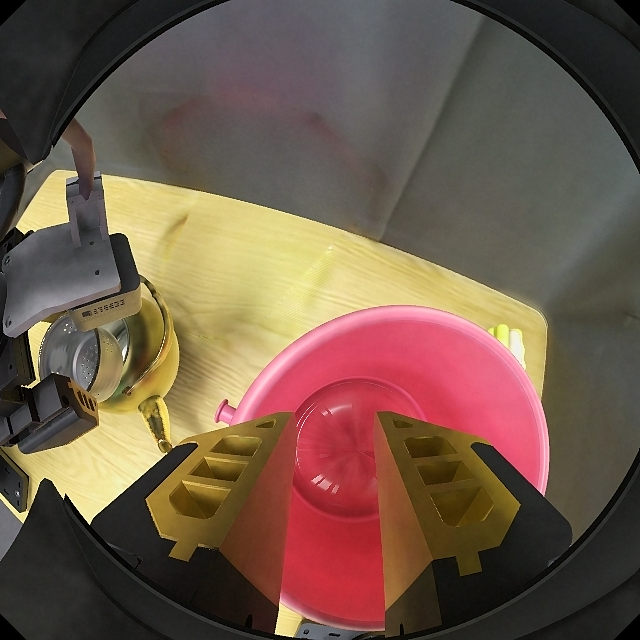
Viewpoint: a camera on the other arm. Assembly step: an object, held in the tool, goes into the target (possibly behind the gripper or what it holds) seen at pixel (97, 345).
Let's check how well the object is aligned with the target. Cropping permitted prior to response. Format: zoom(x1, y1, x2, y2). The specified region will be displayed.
zoom(20, 270, 220, 470)
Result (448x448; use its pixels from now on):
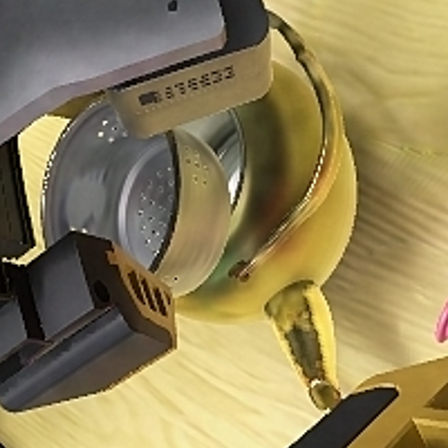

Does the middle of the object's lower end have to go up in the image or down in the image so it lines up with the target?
Up

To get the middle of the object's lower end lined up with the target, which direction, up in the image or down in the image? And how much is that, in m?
0.0183 m up

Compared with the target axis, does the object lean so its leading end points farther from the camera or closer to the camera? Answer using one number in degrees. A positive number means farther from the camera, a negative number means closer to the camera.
-0.4

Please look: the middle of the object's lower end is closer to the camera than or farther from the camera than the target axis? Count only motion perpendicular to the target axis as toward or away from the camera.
Closer
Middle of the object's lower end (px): x=173, y=215
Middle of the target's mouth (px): x=174, y=169
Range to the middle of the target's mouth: 31.4 cm
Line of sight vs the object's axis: 39.7 degrees
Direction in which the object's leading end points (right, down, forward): [-0.05, 0.28, 0.96]
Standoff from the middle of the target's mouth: 0.0172 m
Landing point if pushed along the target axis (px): x=197, y=221
